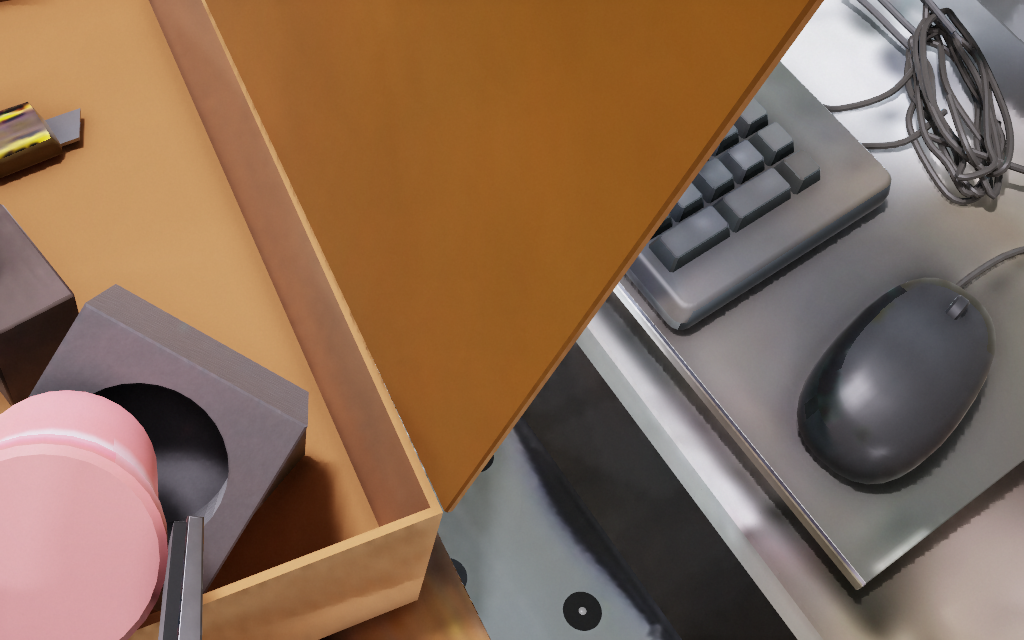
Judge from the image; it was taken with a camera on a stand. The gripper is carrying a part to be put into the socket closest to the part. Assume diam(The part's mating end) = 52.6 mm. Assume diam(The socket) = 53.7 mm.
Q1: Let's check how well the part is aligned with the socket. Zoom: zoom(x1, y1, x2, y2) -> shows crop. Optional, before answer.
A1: zoom(0, 260, 320, 580)
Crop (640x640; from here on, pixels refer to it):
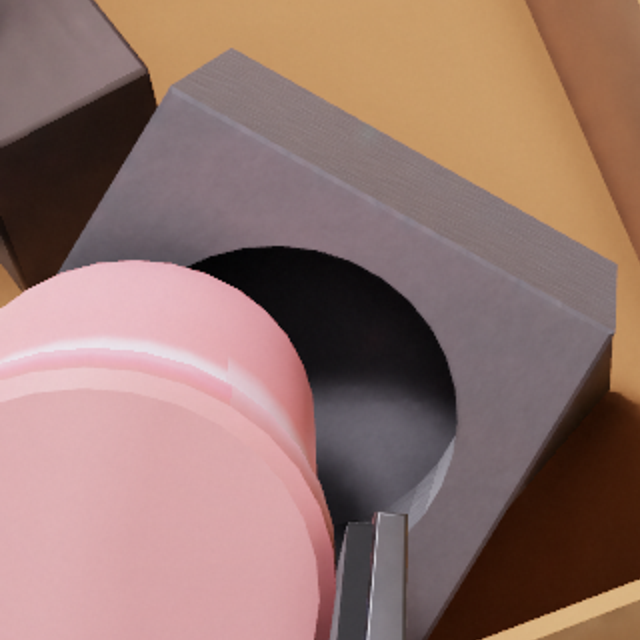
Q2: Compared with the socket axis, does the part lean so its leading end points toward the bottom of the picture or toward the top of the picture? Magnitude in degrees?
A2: Up, 1°
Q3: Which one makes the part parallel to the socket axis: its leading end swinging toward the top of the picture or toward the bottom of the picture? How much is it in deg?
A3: Down, 1°
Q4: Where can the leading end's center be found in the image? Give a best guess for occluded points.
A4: (132,430)
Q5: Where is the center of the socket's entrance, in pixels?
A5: (276,418)
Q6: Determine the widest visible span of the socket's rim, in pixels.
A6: 367 px
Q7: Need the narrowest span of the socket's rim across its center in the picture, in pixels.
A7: 339 px
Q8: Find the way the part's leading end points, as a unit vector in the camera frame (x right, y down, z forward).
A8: [-0.30, -0.16, 0.94]
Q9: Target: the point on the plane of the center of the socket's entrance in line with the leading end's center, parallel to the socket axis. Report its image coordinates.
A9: (139,421)
